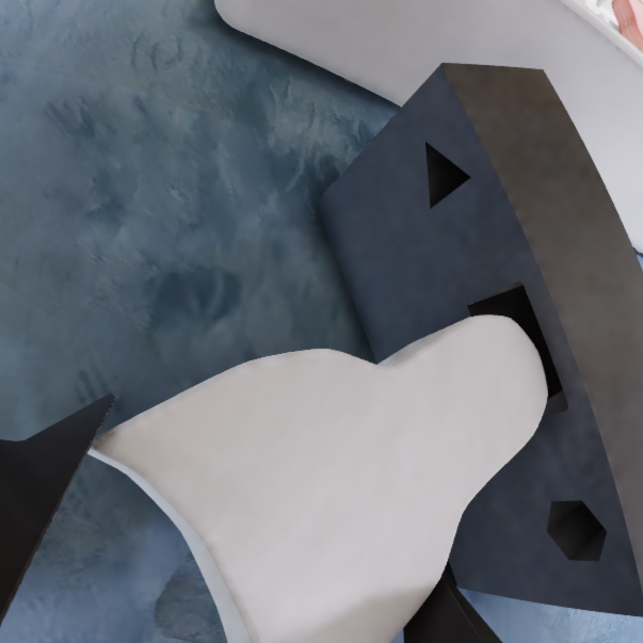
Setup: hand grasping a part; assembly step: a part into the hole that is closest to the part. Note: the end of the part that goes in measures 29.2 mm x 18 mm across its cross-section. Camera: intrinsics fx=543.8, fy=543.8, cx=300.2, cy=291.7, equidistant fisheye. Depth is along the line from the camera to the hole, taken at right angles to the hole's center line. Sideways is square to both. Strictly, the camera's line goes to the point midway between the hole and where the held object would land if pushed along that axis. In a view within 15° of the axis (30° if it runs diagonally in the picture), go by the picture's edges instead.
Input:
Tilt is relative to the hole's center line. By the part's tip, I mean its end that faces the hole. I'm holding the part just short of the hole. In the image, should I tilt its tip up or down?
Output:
Down
